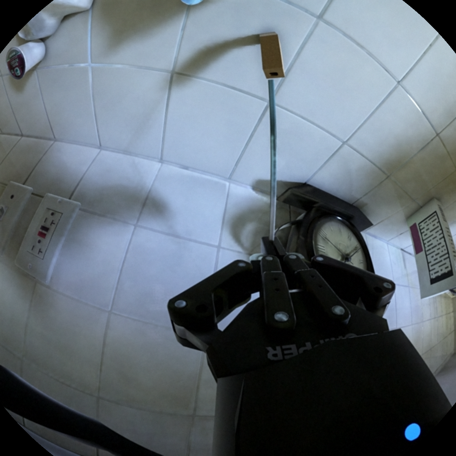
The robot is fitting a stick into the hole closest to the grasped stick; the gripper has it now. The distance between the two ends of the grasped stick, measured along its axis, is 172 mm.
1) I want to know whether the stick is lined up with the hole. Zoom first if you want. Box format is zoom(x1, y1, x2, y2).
zoom(220, 50, 320, 150)
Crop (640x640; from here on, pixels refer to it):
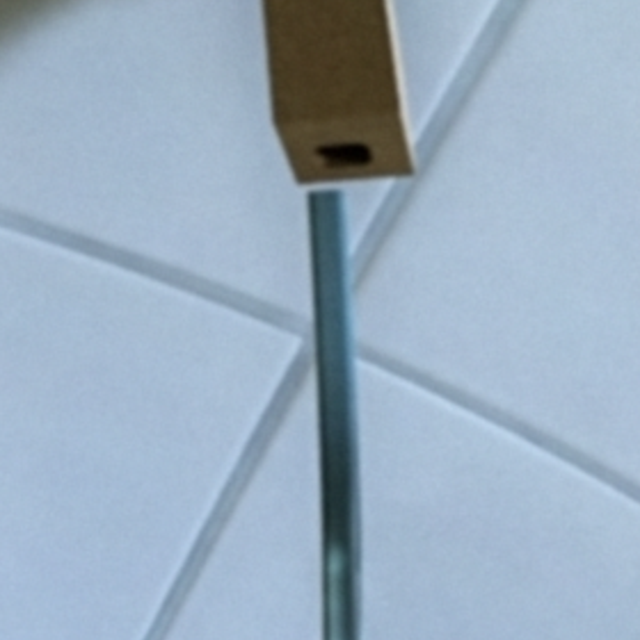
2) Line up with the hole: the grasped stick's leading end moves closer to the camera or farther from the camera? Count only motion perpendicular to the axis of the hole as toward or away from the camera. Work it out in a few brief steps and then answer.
Leading end at [326, 193], hole at [342, 155]
Gap along the axis ≈ 7.0 mm
Pushed straight in, it lands at [322, 148]
Its miss has a component of 8.4 px closer to the camera
Scale that way ≈ 4.61 px/mm
Offset = 8.4 / 4.61 = 1.8 mm
Answer: Farther
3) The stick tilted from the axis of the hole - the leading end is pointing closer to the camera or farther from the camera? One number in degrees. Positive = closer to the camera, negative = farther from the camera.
12
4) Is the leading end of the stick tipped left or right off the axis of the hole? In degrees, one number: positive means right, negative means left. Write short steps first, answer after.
Leading end at [326, 193]
50 mm back along its center line: [342, 602]
If it were straight, that would be at [348, 586]
The difference has a component of 7.8 px left
At about 9.22 px/mm, that's 7.8 / 9.22 = 0.8 mm
Its tail end leans asin(0.8 / 50) = 1° that way, so its leading end points right
Answer: 1
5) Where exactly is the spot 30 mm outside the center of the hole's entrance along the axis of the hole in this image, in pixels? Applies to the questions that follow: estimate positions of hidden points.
[359, 366]
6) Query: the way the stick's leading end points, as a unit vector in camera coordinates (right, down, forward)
[-0.03, -0.93, -0.35]
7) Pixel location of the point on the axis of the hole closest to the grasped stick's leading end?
[346, 201]
